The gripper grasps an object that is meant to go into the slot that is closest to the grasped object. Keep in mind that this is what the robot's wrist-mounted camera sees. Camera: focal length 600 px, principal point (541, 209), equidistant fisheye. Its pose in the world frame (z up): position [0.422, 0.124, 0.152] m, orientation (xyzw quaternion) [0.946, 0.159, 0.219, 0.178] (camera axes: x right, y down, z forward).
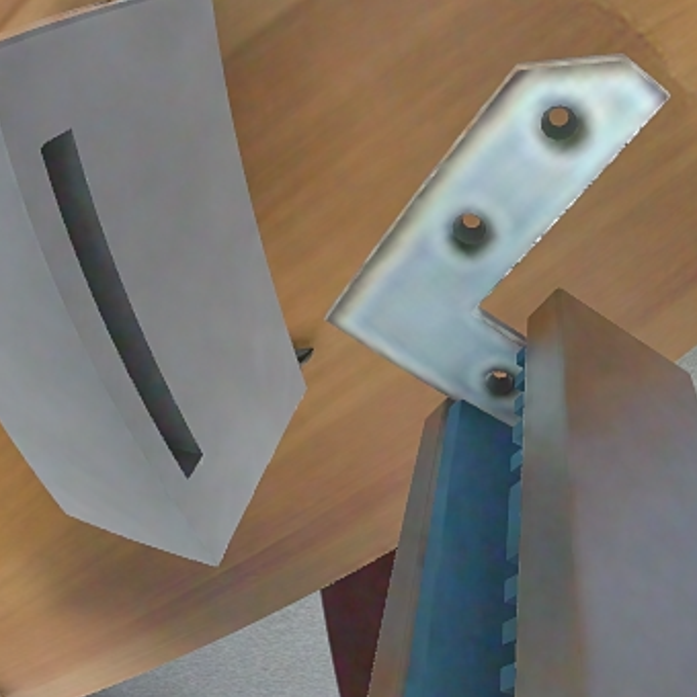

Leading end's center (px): (325, 315)
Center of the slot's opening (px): (125, 330)
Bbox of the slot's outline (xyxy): [39, 127, 203, 480]
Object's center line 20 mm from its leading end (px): (486, 307)
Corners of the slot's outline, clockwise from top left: (39, 146), (71, 127), (203, 454), (187, 480)
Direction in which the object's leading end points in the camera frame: [-0.99, 0.09, 0.07]
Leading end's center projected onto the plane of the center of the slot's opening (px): (159, 302)
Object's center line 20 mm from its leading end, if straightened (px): (486, 323)
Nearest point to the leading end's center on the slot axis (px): (299, 351)
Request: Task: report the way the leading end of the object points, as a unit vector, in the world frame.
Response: [-0.80, -0.47, -0.38]
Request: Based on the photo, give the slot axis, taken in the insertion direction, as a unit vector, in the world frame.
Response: [-0.82, -0.40, -0.42]
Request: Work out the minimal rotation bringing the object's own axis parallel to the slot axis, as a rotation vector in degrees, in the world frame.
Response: [3, -2, -4]
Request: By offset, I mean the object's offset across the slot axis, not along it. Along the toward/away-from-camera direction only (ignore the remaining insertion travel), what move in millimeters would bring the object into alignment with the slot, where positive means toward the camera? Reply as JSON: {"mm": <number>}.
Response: {"mm": 6.8}
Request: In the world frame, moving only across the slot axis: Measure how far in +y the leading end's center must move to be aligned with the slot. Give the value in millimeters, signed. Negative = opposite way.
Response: -0.6
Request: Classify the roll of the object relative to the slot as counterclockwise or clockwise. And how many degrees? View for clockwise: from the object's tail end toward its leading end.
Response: 1° clockwise
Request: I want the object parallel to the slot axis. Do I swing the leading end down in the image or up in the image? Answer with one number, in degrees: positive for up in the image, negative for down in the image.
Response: 5
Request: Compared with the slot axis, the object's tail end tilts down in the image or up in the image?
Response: Up
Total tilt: 5°
